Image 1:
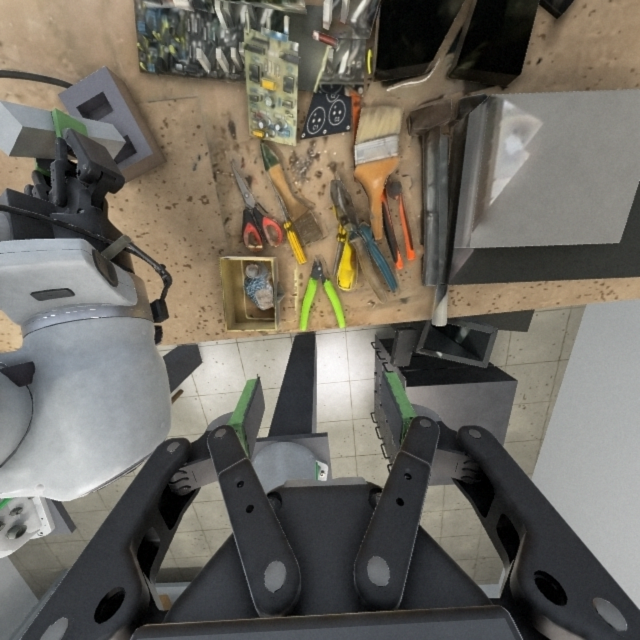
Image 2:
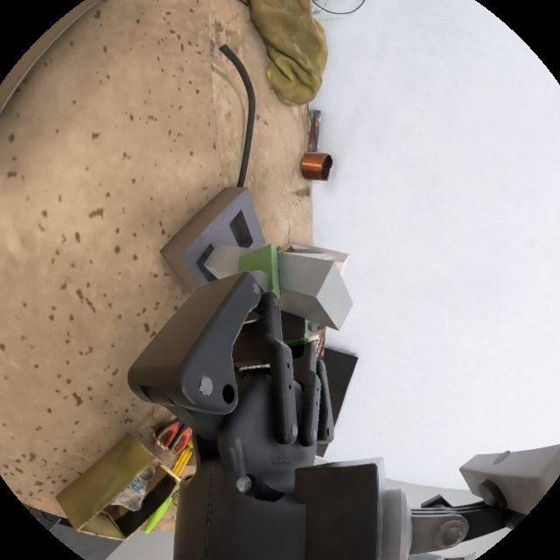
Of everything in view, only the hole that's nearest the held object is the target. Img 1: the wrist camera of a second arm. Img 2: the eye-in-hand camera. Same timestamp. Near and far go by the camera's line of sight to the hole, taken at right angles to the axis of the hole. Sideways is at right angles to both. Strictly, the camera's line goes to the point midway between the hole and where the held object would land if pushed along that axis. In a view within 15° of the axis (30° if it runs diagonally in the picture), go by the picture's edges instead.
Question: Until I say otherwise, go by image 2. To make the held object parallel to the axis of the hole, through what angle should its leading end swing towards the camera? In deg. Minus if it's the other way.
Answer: +17
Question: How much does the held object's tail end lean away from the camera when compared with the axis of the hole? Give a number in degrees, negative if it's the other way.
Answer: -17
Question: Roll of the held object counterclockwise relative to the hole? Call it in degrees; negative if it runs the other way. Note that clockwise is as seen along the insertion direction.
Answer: +8
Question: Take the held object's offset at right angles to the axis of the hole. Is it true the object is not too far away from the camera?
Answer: No
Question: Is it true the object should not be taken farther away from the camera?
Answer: Yes
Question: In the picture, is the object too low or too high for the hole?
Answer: It's too high in the picture.
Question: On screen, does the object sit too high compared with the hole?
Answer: Yes
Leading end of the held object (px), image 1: (111, 144)
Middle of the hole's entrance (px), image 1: (119, 151)
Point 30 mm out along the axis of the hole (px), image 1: (99, 141)
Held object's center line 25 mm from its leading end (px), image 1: (93, 142)
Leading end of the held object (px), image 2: (225, 269)
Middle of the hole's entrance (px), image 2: (213, 269)
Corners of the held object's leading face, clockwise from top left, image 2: (218, 244), (245, 274), (231, 292), (202, 264)
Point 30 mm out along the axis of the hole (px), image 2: (239, 276)
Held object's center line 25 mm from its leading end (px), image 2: (242, 274)
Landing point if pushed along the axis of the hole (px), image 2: (215, 267)
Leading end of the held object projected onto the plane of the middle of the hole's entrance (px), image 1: (118, 148)
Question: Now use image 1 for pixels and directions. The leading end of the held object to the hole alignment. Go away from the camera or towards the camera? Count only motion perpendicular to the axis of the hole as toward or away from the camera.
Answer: Towards
